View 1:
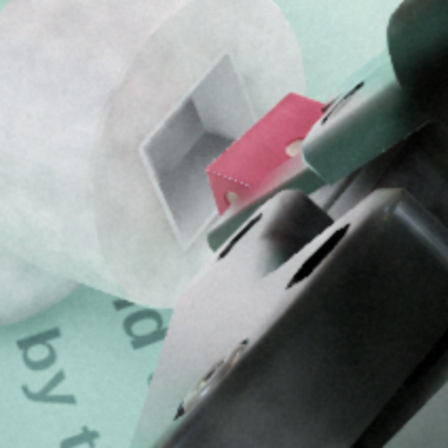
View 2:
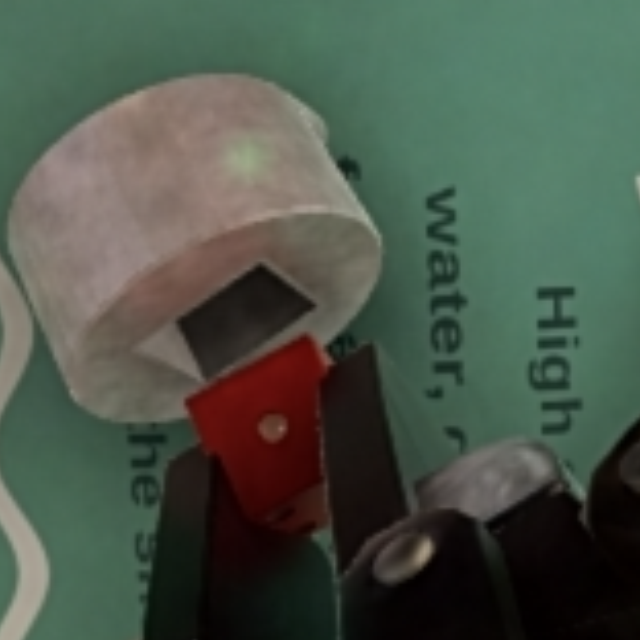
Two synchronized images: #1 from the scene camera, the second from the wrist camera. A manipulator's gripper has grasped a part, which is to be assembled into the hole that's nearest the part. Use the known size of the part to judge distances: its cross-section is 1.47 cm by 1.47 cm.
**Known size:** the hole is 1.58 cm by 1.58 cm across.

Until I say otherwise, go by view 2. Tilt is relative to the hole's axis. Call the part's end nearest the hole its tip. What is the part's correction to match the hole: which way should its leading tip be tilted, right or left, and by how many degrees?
Left, 3.4 degrees

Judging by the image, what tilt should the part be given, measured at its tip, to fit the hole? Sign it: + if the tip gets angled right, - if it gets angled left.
-3.4°

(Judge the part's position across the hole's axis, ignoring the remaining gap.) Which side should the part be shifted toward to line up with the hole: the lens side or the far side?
the lens side

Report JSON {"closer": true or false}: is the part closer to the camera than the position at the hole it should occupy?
{"closer": false}

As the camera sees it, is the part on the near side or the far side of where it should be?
the far side

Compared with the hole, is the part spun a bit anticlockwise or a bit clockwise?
clockwise

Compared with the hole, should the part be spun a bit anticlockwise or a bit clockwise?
anticlockwise
